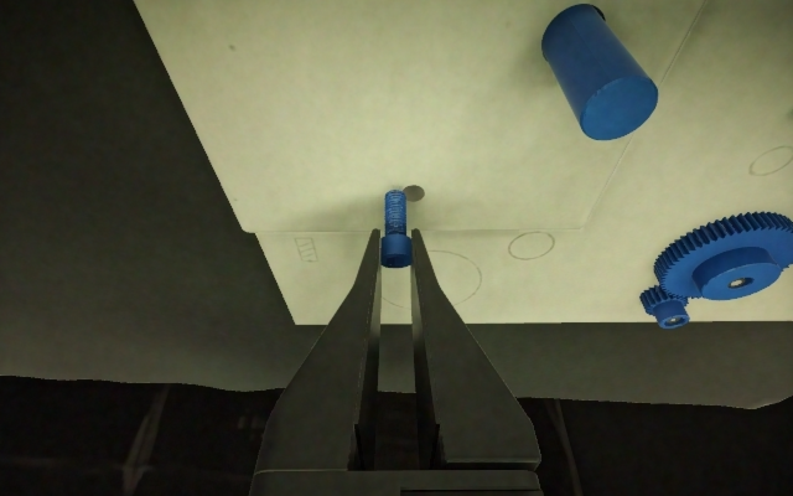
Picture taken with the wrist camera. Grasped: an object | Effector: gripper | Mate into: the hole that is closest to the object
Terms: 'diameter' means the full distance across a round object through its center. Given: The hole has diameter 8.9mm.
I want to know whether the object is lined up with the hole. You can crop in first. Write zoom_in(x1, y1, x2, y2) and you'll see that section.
zoom_in(340, 140, 470, 270)
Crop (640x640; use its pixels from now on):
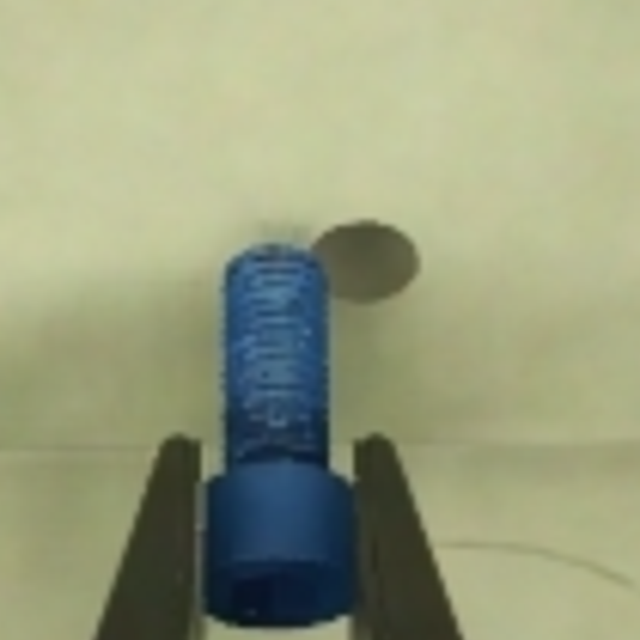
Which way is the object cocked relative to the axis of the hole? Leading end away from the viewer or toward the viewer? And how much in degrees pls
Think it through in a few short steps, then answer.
If it were straight, the object would be seen about 44° from end-on
It's seen about 55° from end-on
Its tail end leans 55 - 44 = 11° away from the viewer, so its leading end points toward the viewer
=> Toward, 11°
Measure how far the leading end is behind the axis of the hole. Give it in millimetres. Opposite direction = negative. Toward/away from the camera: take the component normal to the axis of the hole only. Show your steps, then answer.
Leading end at (274, 274), hole at (362, 264)
Gap along the axis ≈ 2.2 mm
Pushed straight in, it lands at (274, 255)
Its miss has a component of 11.6 px toward the viewer
Scale that way ≈ 9.1 px/mm
Offset = 11.6 / 9.1 = 1.3 mm
=> -1.3
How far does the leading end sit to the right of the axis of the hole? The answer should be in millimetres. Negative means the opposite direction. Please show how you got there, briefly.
Leading end at (274, 274), hole at (362, 264)
Gap along the axis ≈ 2.2 mm
Pushed straight in, it lands at (274, 255)
Its miss has a component of 87.4 px to the left
Scale that way ≈ 12.39 px/mm
Offset = 87.4 / 12.39 = 7.1 mm
=> -7.1
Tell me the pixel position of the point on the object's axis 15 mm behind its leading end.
(277, 437)
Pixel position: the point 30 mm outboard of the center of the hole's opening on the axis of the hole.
(375, 557)
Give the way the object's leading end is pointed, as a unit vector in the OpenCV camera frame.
[-0.02, -0.89, 0.46]
